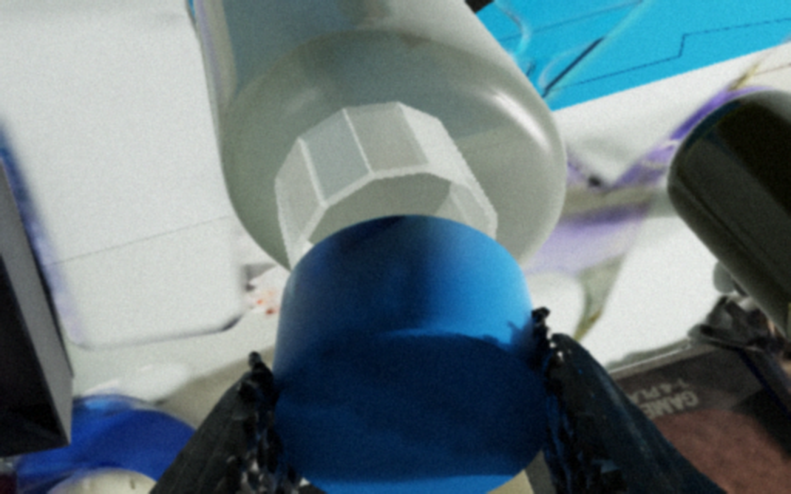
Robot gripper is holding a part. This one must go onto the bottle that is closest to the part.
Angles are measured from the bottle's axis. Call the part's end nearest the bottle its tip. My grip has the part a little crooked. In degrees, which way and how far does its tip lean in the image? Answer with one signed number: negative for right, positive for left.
-12.2°
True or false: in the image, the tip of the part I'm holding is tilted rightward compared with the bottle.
True
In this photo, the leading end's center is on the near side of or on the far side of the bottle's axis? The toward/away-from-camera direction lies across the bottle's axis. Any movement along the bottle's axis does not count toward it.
Far side
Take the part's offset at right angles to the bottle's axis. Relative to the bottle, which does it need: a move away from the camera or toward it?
toward
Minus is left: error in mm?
-2.4 mm
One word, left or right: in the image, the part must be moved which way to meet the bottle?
right
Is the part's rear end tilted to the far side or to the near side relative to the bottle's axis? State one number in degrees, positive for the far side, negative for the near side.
-7.1
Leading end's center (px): [405, 316]
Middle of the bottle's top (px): [397, 253]
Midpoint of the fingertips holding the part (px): [409, 372]
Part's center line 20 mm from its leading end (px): [411, 419]
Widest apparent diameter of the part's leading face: 250 px
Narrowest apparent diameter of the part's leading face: 184 px
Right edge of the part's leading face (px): [529, 286]
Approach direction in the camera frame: [-0.26, -0.63, 0.73]
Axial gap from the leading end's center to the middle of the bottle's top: 6.0 mm
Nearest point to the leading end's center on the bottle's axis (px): [408, 280]
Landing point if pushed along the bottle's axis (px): [395, 289]
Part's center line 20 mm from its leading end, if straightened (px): [446, 420]
